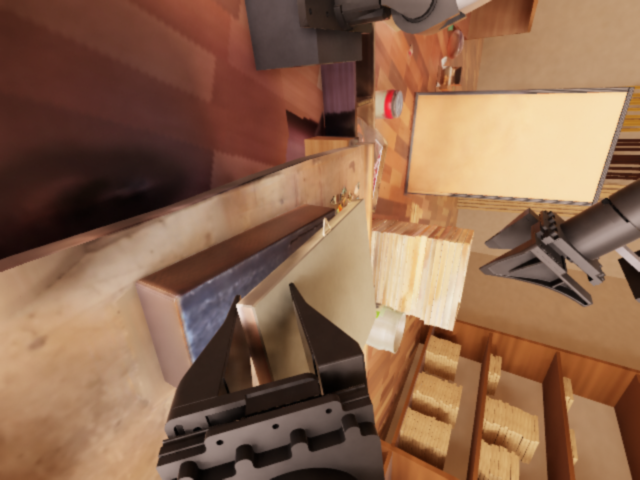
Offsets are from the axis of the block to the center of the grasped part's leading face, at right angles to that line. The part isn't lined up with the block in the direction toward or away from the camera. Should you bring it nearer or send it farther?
Nearer
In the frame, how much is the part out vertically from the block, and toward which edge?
13.7 mm, toward the bottom edge
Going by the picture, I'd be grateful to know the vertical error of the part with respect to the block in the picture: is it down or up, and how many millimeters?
Down, 13.7 mm
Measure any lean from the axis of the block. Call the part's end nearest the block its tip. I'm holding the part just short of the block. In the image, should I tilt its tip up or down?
Up
